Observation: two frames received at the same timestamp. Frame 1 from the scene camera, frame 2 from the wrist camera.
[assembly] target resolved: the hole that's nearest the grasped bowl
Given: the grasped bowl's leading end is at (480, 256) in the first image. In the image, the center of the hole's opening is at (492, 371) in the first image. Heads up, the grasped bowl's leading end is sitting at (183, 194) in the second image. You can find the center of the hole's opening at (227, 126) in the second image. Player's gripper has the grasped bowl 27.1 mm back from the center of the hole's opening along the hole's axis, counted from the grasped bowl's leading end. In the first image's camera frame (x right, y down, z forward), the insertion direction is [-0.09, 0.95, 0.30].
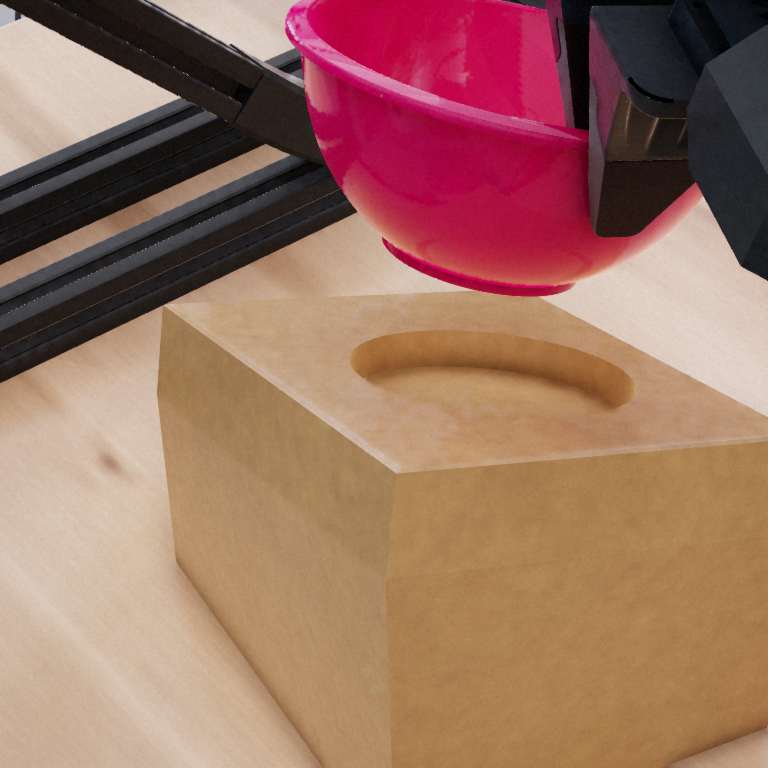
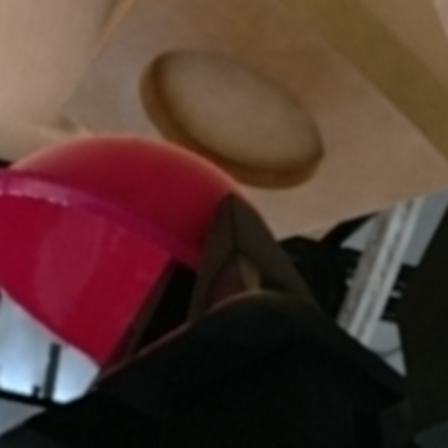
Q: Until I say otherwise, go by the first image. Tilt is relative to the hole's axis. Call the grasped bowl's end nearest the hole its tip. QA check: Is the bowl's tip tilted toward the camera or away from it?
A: The tip is tilted 5.5° away from the camera.
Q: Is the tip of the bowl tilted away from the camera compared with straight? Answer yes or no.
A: yes
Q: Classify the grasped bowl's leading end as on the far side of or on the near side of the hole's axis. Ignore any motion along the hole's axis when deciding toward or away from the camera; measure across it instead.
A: Far side
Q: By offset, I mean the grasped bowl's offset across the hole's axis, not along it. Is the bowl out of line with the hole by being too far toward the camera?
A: No
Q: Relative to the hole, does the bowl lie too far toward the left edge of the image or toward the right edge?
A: It lies too far toward the left edge.
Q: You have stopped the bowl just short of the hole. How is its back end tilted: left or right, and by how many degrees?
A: Right, 6.5°
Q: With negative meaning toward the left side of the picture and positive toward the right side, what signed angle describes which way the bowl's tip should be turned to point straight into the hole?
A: +6.5°
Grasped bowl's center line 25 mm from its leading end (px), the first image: (502, 162)
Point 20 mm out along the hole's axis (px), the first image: (501, 294)
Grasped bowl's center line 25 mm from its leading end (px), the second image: (151, 249)
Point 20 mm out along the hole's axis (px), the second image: (202, 168)
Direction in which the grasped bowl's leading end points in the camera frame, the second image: [0.41, -0.75, 0.52]
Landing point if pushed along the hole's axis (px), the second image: (216, 137)
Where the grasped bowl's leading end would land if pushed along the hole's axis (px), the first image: (468, 360)
